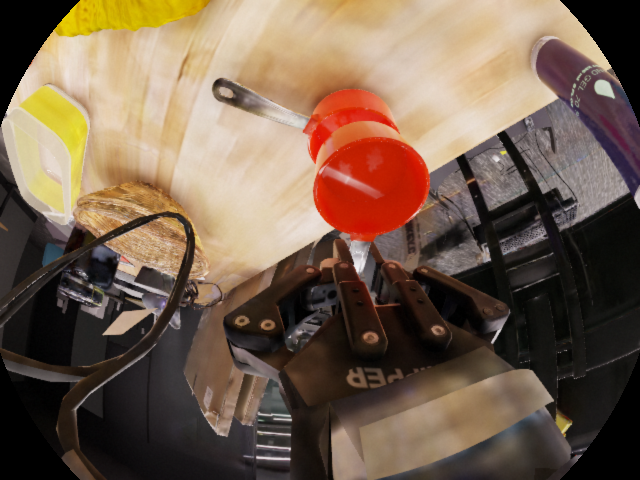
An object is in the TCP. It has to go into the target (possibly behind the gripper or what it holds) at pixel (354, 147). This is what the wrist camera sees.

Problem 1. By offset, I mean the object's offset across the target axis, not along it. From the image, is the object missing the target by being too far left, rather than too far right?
No
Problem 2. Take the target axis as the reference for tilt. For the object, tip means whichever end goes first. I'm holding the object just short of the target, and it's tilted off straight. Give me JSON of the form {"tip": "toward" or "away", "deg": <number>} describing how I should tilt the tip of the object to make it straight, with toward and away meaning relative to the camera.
{"tip": "toward", "deg": 15}
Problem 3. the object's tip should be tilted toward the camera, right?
yes
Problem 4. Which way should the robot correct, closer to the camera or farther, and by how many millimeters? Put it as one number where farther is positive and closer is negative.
+13.6 mm
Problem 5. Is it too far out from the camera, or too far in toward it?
Too far in toward the camera, 13.6 mm.
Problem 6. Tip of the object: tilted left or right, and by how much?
Left by 6°
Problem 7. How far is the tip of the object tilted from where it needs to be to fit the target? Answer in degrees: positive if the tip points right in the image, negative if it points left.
-6°
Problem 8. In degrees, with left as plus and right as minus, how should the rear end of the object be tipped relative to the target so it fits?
+6°
